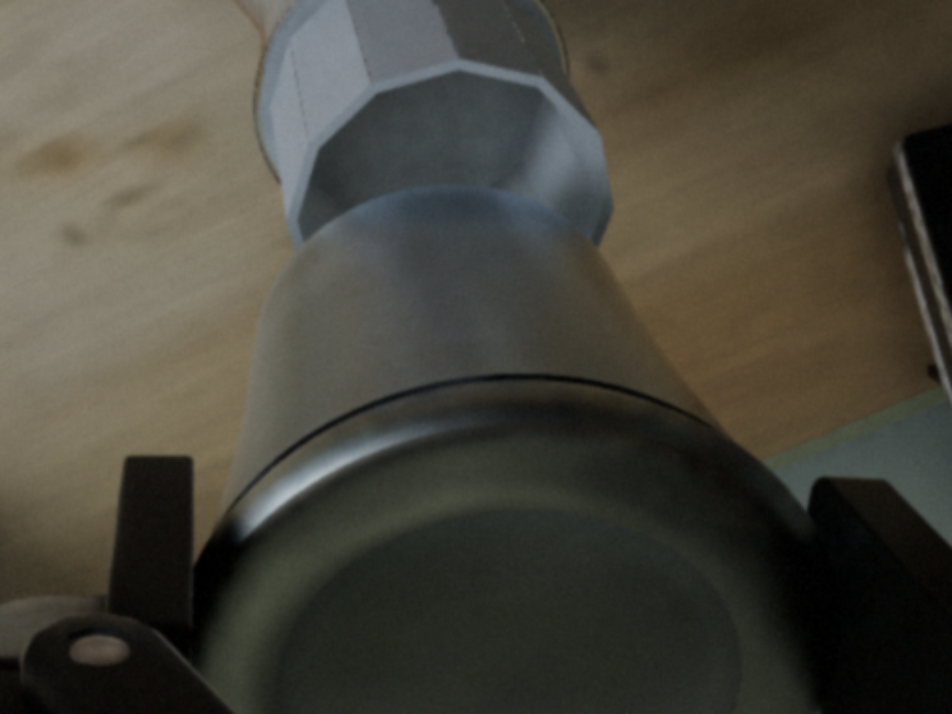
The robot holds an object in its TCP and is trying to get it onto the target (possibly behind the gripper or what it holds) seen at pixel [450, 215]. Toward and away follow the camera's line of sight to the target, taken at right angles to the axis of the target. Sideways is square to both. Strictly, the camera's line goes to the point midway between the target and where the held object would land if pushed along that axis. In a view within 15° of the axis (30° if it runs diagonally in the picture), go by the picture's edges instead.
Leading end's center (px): (438, 349)
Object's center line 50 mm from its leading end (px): (487, 602)
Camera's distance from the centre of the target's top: 21.6 cm
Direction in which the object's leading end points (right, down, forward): [0.04, -0.55, 0.84]
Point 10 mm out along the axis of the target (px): (462, 249)
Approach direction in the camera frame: [0.00, -0.52, 0.85]
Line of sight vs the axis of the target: 27°
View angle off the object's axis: 33°
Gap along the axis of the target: 10 mm
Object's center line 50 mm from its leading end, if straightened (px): (507, 592)
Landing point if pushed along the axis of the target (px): (428, 313)
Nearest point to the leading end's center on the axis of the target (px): (462, 248)
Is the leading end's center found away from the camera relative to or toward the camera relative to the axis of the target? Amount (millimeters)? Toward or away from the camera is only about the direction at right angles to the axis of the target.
Away, 13 mm
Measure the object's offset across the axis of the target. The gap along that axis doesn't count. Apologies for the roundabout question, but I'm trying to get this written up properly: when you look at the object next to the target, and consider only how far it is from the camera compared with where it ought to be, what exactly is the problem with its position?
It's too far from the camera
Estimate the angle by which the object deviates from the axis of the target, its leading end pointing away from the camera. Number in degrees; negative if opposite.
-1
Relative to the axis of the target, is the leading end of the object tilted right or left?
Right
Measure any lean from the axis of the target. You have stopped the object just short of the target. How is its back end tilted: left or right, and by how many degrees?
Left, 3°
